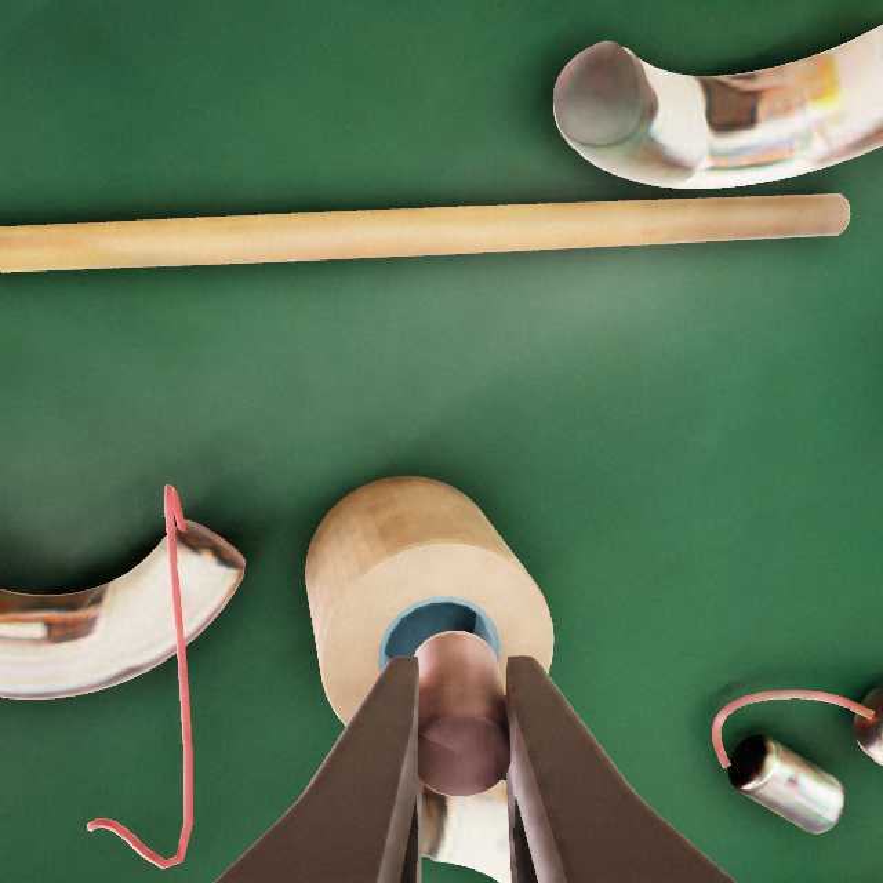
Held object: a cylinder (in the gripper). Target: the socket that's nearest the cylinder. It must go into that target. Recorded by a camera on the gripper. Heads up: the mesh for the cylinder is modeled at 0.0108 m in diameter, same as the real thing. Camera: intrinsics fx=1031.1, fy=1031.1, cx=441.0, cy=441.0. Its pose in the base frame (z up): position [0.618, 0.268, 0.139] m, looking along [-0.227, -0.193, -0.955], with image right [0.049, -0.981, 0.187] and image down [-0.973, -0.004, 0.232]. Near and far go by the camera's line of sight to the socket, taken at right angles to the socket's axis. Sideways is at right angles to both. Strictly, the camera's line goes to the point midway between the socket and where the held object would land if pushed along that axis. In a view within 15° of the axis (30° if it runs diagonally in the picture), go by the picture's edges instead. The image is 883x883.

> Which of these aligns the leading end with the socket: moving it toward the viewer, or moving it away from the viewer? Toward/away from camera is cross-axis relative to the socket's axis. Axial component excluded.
Away
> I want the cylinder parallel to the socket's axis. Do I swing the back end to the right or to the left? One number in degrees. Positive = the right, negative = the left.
9.2
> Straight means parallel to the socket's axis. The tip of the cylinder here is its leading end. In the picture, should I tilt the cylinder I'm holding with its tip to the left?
Yes
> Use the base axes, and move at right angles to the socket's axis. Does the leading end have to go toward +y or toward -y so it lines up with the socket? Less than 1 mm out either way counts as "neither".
neither
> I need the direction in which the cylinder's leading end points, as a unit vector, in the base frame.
[0.04, -0.16, -0.99]
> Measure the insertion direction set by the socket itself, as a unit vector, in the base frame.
[0.00, 0.00, -1.00]
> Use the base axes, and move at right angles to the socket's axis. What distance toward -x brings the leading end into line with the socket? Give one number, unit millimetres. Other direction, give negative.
3.1
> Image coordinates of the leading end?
[454, 667]
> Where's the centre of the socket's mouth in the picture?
[439, 654]
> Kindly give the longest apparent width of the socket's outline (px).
113 px
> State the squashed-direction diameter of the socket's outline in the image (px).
101 px
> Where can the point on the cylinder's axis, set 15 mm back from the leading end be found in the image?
[459, 734]
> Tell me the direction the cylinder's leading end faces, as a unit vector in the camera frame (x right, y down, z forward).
[-0.03, -0.27, 0.96]
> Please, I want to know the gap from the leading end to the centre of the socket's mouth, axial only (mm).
10.5 mm
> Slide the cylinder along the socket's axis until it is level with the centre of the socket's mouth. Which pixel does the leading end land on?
[438, 632]
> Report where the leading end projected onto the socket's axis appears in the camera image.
[455, 691]
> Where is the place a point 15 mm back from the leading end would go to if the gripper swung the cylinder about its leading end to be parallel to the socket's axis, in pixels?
[481, 729]
